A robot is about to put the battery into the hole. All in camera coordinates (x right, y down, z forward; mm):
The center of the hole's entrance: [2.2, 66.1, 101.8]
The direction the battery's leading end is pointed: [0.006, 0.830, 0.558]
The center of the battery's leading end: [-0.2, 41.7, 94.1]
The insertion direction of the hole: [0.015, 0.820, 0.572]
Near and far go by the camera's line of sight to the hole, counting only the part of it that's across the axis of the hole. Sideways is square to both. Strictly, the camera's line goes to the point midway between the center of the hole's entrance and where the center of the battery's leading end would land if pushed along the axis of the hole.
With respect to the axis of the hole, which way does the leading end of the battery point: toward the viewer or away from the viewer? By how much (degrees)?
Toward, 1°
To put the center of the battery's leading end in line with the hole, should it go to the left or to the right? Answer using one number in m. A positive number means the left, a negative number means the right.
-0.0020
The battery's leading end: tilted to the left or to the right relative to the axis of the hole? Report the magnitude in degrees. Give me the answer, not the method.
0°
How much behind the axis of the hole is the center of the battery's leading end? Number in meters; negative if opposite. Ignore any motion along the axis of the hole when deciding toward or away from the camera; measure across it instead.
0.0076
